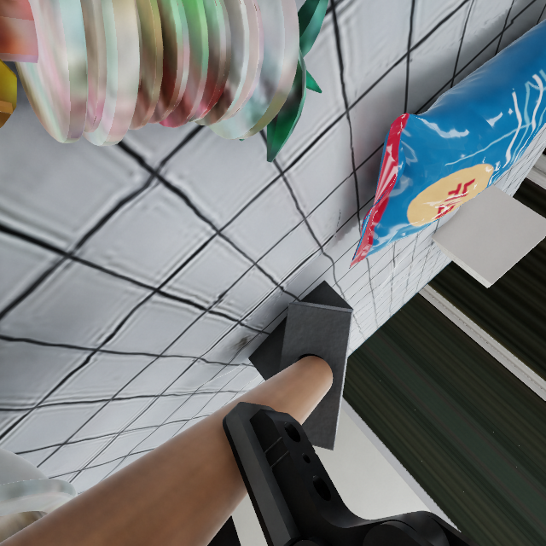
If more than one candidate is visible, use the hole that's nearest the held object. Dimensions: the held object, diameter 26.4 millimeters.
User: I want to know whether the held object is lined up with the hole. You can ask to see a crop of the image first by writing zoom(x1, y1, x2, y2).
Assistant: zoom(250, 310, 360, 420)
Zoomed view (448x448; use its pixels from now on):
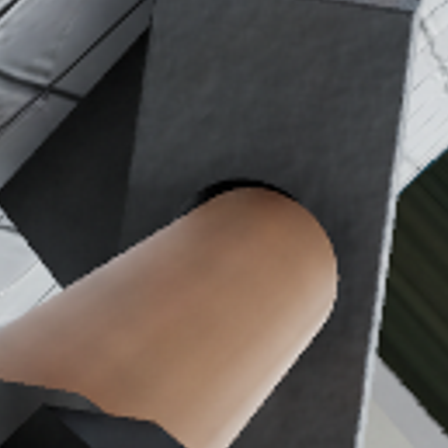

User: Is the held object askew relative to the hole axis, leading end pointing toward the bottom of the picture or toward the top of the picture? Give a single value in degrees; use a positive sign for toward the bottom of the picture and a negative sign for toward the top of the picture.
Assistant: 0

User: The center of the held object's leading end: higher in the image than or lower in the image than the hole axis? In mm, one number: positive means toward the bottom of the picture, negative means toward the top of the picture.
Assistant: 0.1
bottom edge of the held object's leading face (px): (258, 352)
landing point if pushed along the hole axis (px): (261, 263)
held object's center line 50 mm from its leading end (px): (166, 350)
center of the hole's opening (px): (245, 261)

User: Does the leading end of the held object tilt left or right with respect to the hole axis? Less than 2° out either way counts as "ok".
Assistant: right
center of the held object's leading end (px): (257, 269)
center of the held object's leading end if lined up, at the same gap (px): (240, 268)
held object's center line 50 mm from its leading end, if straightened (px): (204, 355)
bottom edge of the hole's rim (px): (245, 345)
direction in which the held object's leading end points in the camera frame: [0.34, 0.07, 0.94]

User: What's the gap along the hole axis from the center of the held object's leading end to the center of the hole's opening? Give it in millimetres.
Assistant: Can't tell exactly from nearly end-on: roughly 0 to 16 mm. A side view would settle it.
